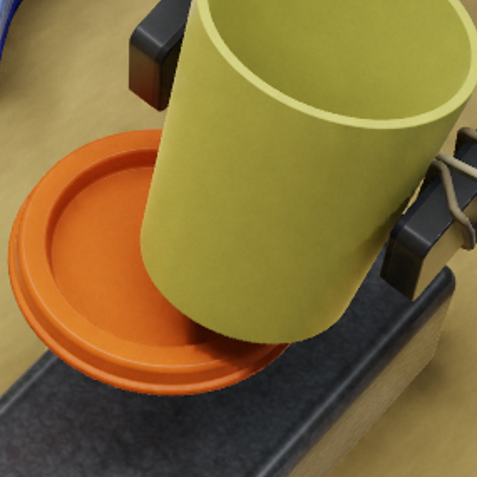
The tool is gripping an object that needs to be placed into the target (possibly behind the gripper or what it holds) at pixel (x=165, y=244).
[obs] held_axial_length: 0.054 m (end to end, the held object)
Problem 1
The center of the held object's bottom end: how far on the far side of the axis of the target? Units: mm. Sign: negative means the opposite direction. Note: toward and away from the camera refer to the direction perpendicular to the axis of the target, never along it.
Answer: -6
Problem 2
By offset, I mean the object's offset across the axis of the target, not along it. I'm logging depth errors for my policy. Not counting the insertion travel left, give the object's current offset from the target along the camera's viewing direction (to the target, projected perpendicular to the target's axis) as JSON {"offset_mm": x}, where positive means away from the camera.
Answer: {"offset_mm": -6}
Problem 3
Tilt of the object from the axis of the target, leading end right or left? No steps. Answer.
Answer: Left
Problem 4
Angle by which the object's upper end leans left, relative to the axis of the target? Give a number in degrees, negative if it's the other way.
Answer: -7
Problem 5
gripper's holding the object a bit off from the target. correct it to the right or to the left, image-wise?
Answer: to the left
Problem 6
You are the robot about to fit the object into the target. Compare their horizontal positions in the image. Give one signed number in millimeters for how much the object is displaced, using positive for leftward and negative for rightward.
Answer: -14 mm
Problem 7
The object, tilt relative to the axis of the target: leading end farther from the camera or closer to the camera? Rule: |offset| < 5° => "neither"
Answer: Closer
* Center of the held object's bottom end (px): [245, 262]
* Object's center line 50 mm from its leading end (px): [333, 40]
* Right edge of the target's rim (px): [281, 267]
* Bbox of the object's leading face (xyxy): [139, 183, 351, 346]
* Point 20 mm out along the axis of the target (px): [177, 175]
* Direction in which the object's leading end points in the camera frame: [-0.26, 0.68, 0.68]
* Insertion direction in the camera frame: [-0.11, 0.57, 0.82]
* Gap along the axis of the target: 8 mm
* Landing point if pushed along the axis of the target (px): [240, 289]
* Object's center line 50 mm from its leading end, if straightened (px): [286, 76]
